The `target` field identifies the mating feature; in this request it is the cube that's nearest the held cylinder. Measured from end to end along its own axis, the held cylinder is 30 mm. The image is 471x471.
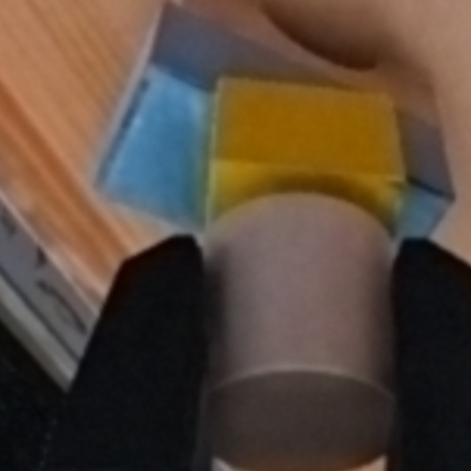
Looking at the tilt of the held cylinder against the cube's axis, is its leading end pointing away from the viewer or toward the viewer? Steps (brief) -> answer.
If it were straight, the held cylinder would be seen about 36° from end-on
It's seen about 50° from end-on
Its back end leans 50 - 36 = 14° away from the viewer, so its leading end points toward the viewer
So: toward

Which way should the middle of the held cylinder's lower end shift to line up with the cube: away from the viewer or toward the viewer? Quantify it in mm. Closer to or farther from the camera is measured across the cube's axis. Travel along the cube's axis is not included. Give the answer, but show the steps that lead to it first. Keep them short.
Leading end at [297, 254], cube at [299, 251]
Gap along the axis ≈ 5.4 mm
Pushed straight on, it lands at [296, 234]
Its miss has a component of 16.8 px toward the viewer
Scale that way ≈ 5.3 px/mm
Offset = 16.8 / 5.3 = 3.2 mm
So: 3.2 mm away
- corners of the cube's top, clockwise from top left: [209, 162], [408, 183], [377, 328], [197, 313]
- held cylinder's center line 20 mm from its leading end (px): [296, 365]
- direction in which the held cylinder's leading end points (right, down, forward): [-0.02, -0.81, 0.59]
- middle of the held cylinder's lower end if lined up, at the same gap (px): [299, 271]
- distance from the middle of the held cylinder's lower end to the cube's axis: 3.2 mm
